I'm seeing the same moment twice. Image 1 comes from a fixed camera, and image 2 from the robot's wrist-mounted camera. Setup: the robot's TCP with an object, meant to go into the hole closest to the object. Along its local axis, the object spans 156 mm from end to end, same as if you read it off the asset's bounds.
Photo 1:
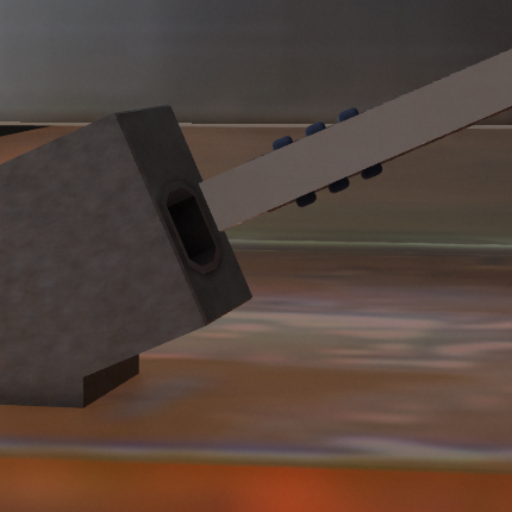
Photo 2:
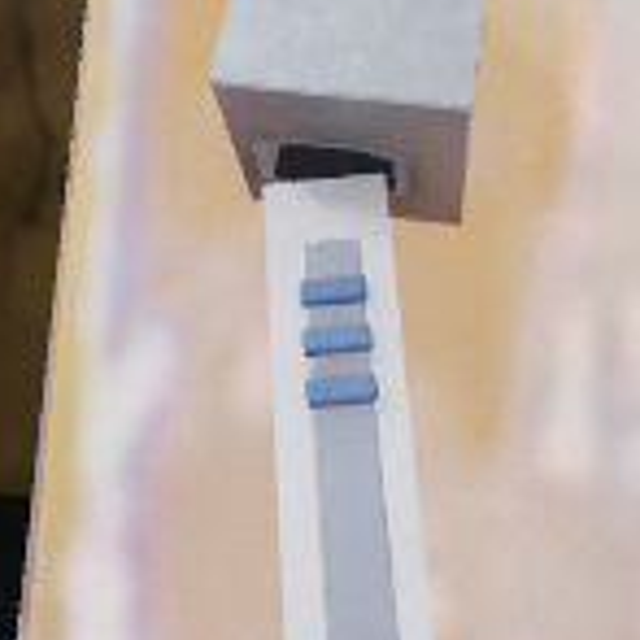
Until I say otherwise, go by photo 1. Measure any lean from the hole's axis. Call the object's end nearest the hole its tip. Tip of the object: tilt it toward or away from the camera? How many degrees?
Away, 14°
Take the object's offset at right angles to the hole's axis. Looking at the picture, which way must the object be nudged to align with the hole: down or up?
Down
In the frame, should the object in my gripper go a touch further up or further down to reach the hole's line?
down
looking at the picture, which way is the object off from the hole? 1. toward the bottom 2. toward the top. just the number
2
